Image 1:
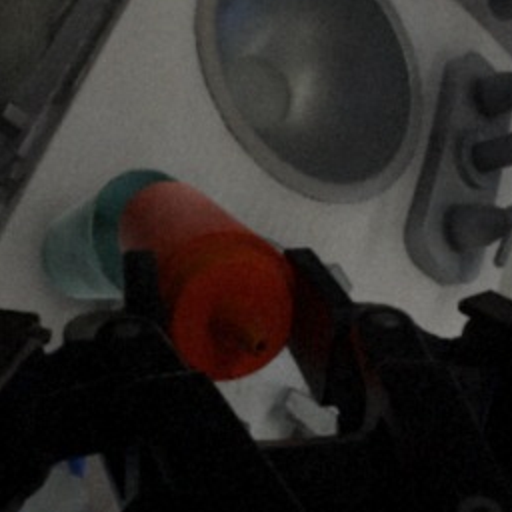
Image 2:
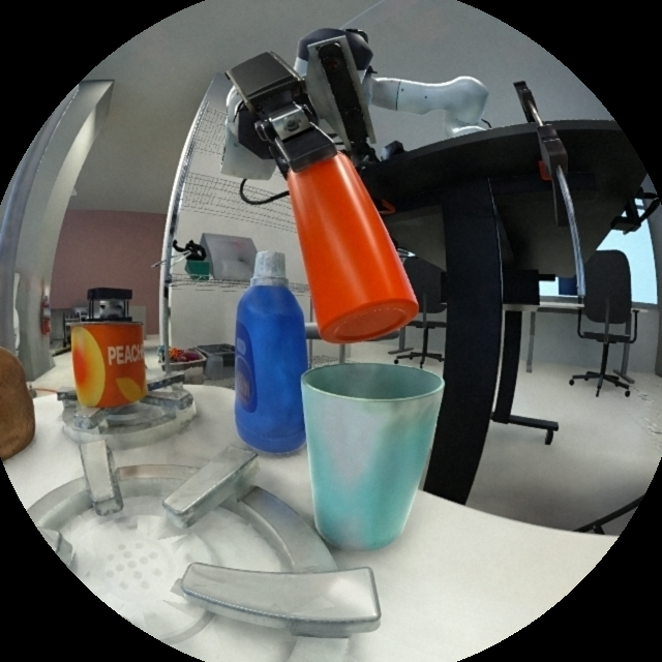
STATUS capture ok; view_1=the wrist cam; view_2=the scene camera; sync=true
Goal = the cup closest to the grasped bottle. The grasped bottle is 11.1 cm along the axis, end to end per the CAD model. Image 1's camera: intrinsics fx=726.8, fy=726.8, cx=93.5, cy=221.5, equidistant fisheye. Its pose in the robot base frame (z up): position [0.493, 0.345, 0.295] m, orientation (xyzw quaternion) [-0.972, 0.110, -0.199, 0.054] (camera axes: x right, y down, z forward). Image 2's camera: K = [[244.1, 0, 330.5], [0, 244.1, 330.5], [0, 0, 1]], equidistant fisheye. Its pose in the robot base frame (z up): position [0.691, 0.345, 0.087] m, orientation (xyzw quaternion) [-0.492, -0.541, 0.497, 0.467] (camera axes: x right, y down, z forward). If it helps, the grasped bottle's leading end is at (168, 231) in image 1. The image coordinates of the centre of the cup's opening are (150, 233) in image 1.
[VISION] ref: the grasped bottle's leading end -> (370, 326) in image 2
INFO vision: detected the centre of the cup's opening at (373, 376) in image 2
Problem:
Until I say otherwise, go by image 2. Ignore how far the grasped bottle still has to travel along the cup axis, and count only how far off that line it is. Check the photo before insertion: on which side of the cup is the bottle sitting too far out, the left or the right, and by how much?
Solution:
The left, 1.4 mm
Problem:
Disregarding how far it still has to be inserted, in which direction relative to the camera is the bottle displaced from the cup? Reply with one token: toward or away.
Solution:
away
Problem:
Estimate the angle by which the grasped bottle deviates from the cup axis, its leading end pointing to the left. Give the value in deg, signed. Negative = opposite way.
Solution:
-17
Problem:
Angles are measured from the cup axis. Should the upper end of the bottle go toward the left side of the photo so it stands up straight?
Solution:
No
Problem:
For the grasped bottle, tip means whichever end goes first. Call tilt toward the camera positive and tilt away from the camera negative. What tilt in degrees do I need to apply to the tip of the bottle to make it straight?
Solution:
-22°
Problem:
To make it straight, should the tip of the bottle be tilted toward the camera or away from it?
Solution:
The tip should be tilted 22° away from the camera.
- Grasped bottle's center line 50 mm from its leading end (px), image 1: (197, 270)
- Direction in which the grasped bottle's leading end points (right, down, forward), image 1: [-0.06, -0.19, 0.98]
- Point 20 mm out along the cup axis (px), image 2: (375, 315)
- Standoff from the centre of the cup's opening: 16.3 mm
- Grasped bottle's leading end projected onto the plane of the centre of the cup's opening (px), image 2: (369, 374)
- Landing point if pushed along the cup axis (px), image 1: (146, 237)
